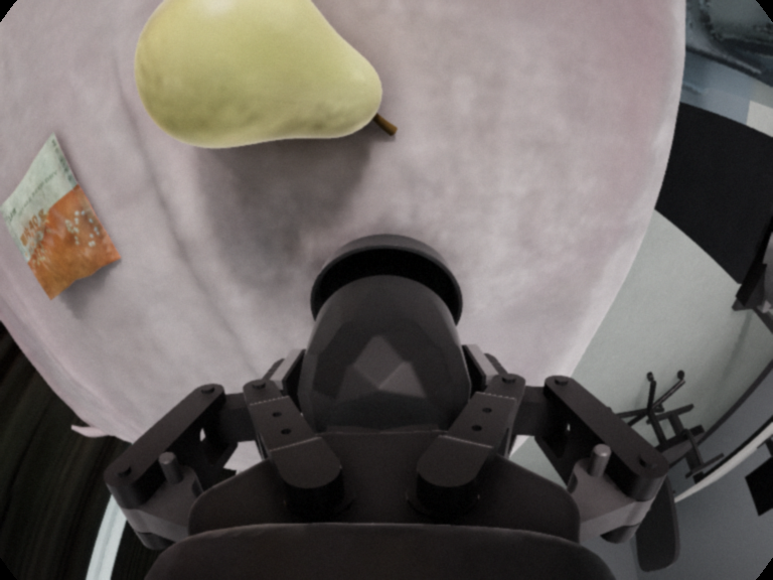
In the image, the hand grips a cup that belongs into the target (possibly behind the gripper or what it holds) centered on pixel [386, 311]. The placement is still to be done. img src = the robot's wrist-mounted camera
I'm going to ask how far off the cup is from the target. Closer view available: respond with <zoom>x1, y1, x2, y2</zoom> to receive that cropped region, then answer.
<zoom>220, 150, 560, 490</zoom>
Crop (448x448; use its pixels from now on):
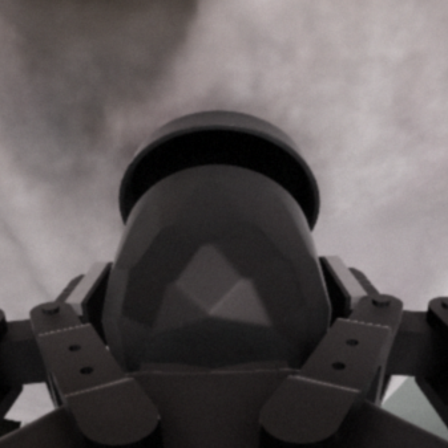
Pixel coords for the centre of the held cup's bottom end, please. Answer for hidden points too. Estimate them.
(216, 253)
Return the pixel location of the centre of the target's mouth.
(218, 213)
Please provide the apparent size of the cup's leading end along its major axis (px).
188 px
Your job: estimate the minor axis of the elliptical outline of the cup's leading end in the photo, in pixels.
160 px
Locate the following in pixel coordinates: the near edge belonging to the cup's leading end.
(219, 164)
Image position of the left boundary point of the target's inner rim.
(124, 209)
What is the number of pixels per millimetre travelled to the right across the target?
2.5
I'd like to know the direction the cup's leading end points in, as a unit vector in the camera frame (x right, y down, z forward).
[0.00, -0.38, 0.92]
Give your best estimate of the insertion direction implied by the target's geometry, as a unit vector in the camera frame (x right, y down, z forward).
[0.02, -0.61, 0.79]
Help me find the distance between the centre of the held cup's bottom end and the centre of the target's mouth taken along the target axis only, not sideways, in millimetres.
14.4 mm
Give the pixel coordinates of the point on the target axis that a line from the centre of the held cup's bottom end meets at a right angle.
(218, 237)
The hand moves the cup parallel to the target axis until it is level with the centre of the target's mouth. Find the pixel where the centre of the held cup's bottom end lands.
(217, 229)
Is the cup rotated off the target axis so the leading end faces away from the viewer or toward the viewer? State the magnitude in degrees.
away, 15°
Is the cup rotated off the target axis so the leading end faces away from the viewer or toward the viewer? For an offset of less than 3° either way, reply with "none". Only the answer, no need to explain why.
away
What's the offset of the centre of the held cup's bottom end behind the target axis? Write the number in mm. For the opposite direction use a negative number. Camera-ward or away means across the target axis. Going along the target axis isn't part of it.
9.0
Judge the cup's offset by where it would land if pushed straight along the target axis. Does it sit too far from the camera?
Yes.
